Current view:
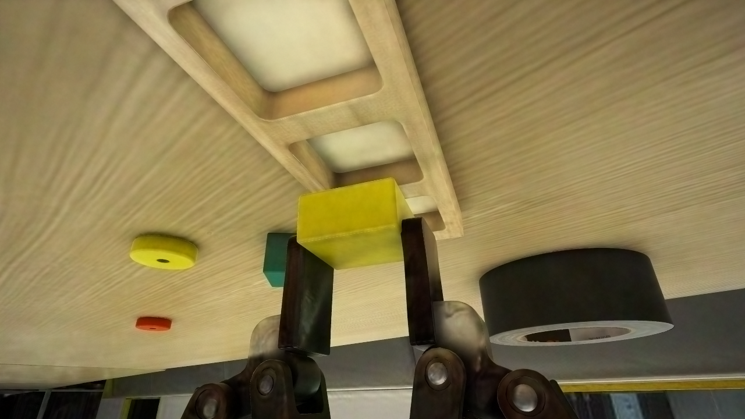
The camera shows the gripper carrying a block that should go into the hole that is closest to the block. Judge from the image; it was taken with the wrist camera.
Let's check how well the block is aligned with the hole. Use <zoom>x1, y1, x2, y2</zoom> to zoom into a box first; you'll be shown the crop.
<zoom>180, 40, 450, 310</zoom>
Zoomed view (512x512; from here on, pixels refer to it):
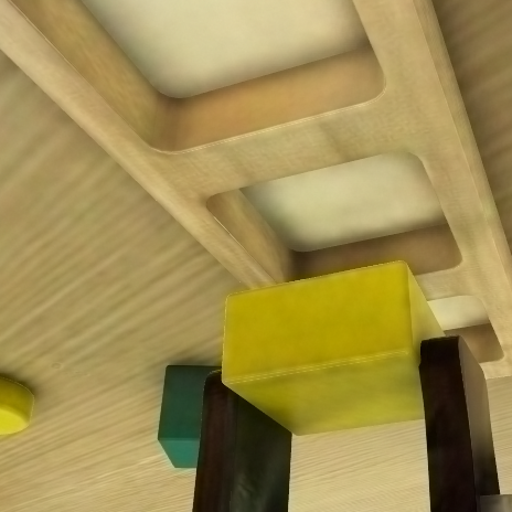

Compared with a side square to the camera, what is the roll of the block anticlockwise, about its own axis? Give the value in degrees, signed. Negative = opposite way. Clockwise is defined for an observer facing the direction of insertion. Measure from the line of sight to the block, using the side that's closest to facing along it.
19.1

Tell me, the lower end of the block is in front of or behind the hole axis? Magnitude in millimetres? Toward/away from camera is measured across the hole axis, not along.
1.6 mm behind

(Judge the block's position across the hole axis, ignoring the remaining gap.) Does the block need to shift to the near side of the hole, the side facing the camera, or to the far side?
near

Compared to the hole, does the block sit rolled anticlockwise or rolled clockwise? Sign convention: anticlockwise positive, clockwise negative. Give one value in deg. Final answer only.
-1.0

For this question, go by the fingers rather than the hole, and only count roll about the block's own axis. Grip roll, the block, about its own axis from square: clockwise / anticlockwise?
Clockwise

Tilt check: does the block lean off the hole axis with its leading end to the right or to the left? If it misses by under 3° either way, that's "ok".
ok

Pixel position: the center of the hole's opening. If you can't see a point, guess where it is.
(342, 235)

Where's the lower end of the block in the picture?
(343, 315)

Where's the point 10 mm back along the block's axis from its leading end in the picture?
(344, 365)

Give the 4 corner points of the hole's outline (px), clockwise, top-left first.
(197, 198), (415, 147), (466, 267), (290, 299)

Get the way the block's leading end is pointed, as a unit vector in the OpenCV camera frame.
[-0.03, -0.89, 0.45]

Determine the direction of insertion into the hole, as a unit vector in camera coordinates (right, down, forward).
[-0.01, -0.89, 0.45]

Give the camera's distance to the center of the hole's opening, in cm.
13.6 cm

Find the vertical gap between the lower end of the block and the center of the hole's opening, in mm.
16.1

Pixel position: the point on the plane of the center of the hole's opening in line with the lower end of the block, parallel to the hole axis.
(343, 240)

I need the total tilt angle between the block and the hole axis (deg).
1.2
